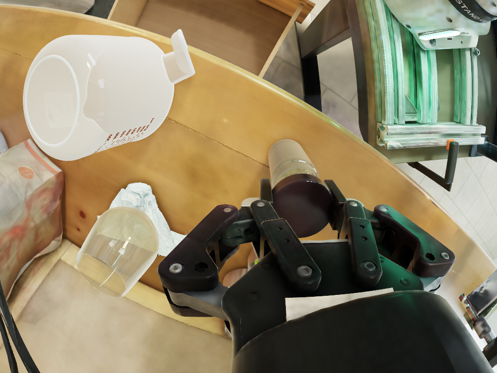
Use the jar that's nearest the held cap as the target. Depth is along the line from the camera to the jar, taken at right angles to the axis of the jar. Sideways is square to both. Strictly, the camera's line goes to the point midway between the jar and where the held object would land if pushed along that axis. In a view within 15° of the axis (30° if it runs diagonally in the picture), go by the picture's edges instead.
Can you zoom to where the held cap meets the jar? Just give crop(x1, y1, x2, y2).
crop(240, 120, 370, 250)
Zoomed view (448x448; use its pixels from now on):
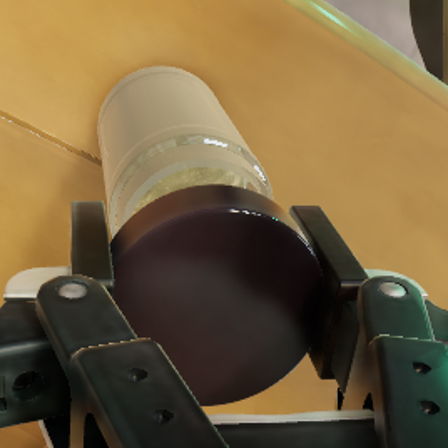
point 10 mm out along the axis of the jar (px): [207, 255]
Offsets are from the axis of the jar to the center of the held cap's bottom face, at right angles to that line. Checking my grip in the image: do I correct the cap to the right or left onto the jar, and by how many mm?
Right, 2.3 mm
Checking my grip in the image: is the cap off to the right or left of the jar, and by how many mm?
Left, 2.3 mm
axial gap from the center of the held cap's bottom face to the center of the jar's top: 27.1 mm
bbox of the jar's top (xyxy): [119, 159, 279, 305]
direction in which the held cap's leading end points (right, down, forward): [0.04, -0.42, 0.91]
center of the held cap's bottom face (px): [206, 285]
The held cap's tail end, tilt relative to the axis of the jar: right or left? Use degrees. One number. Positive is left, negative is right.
0
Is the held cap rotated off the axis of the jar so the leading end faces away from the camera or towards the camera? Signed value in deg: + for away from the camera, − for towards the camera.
0
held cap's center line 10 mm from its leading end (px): [214, 310]
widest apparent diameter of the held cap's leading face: 216 px
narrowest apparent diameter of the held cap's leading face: 186 px
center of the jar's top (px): [200, 235]
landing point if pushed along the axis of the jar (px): [187, 228]
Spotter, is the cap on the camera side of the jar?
Yes
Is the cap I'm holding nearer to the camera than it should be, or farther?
It's nearer than it should be.
